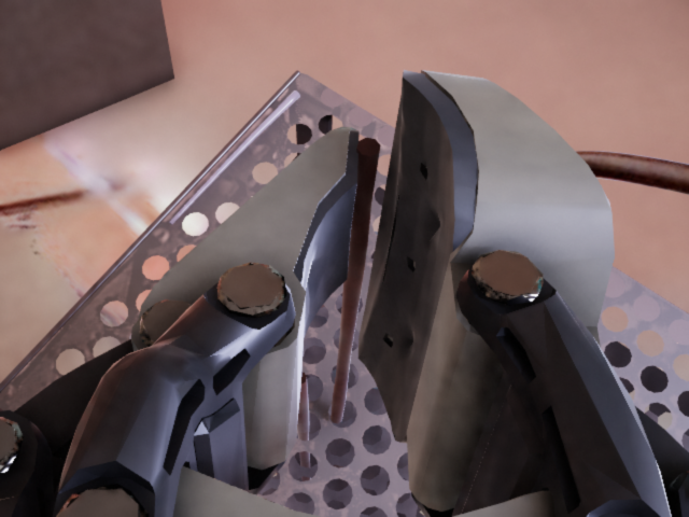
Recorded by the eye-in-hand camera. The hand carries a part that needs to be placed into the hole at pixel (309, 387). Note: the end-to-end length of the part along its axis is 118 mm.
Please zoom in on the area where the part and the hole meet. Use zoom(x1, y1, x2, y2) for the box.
zoom(270, 360, 410, 500)
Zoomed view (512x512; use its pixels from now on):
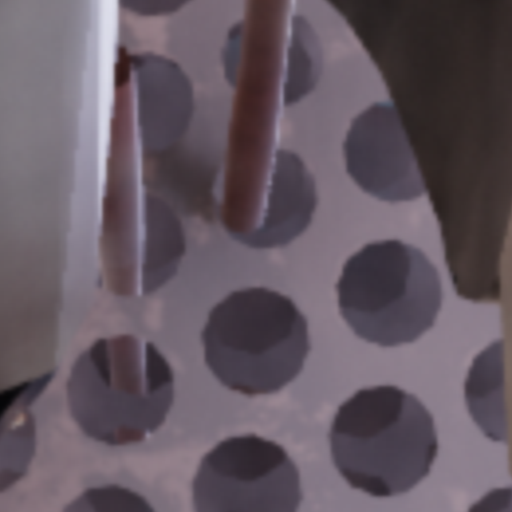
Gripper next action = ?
Swing the part's rear end 6.6 degrees toward the bottom of the picture, pivoting on its leading end. Move the part 7.7 mm to the left and 9.3 mm toward the top of the picture. Then guide it straight in.
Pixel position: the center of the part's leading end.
(243, 213)
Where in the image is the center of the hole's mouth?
(143, 103)
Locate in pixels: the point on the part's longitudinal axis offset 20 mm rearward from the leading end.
(255, 113)
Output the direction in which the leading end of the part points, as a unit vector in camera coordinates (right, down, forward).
[-0.05, 0.51, 0.86]
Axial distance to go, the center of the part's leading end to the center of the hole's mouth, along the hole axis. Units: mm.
3.2 mm
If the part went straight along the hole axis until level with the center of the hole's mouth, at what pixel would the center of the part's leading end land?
(242, 223)
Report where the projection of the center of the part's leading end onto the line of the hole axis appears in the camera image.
(143, 91)
